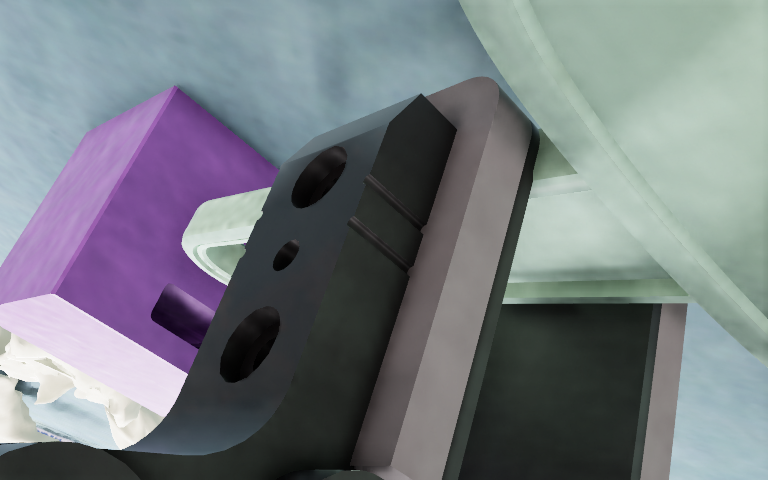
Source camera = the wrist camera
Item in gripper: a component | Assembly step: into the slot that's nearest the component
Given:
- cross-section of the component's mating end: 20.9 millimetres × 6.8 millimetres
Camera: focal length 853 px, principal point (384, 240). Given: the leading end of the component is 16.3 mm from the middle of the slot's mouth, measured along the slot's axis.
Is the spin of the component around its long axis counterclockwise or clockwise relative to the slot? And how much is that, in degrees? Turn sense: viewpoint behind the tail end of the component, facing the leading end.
Counterclockwise, 1°
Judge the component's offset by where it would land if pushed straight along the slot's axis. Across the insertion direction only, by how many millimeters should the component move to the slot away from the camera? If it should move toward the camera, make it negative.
+6 mm
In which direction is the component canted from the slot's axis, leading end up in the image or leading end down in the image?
Up
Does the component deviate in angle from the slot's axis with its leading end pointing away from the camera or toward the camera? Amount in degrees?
Away, 2°
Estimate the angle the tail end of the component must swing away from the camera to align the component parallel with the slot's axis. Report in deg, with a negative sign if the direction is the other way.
2
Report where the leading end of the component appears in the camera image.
(216, 256)
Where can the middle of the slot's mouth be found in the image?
(206, 330)
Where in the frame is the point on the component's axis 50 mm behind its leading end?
(437, 235)
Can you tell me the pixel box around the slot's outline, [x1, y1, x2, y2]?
[148, 280, 259, 377]
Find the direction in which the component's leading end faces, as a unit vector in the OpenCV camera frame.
[-0.66, 0.06, 0.75]
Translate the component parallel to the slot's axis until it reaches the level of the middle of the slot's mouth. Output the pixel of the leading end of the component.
(166, 267)
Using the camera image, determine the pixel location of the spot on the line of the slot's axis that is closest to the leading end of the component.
(258, 324)
